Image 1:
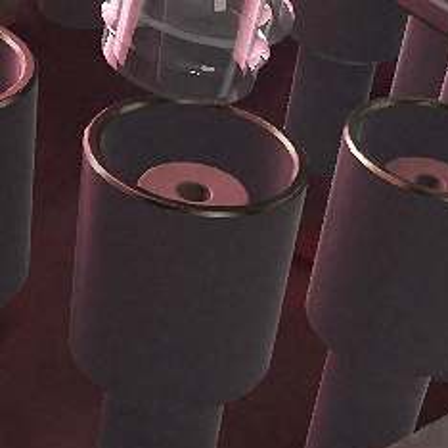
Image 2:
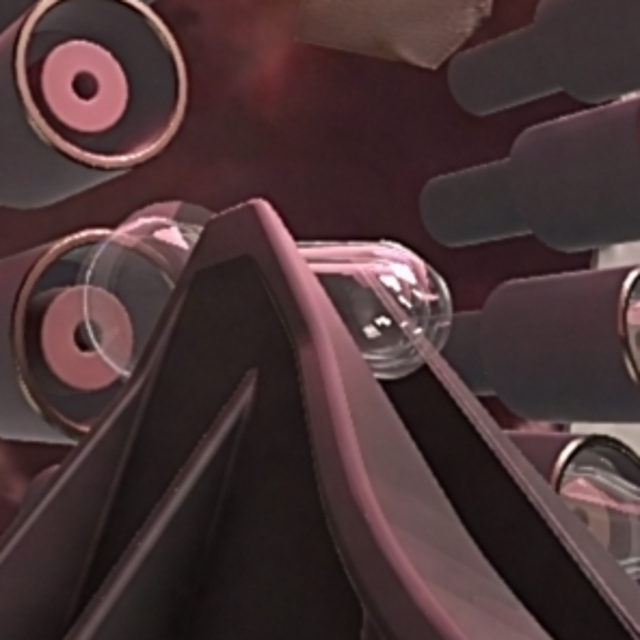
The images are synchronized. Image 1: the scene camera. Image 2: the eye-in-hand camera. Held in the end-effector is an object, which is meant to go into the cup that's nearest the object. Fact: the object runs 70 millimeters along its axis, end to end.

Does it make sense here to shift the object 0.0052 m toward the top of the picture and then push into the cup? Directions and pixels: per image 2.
Not yet. That move goes the wrong way. Tilt the object's tail end 6 degrees toward the top of the picture, pivoting on its leading end. Shift the object 0.0052 m toward the bottom of the picture. Then slide it straight in.
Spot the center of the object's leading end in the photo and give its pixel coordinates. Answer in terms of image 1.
(180, 61)
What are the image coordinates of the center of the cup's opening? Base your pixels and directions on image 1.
(200, 148)
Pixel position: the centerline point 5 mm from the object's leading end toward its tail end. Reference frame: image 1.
(186, 35)
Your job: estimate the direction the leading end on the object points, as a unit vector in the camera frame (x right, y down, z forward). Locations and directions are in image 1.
[-0.36, 0.74, 0.57]
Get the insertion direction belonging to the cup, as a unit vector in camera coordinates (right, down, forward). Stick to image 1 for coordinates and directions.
[-0.27, 0.77, 0.58]
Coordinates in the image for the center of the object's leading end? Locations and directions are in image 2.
(140, 299)
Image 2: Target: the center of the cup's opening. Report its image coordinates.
(109, 334)
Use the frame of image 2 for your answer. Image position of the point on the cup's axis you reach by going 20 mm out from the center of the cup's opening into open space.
(162, 327)
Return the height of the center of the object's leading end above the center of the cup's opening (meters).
0.0166
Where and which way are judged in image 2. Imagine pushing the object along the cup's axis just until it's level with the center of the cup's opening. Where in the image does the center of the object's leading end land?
(98, 307)
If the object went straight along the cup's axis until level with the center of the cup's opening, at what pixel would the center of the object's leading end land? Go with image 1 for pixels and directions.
(169, 146)
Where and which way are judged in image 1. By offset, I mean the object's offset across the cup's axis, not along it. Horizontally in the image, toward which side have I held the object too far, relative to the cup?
The left.
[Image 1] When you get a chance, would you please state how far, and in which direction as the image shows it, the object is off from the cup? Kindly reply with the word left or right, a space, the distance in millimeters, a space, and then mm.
left 5.3 mm
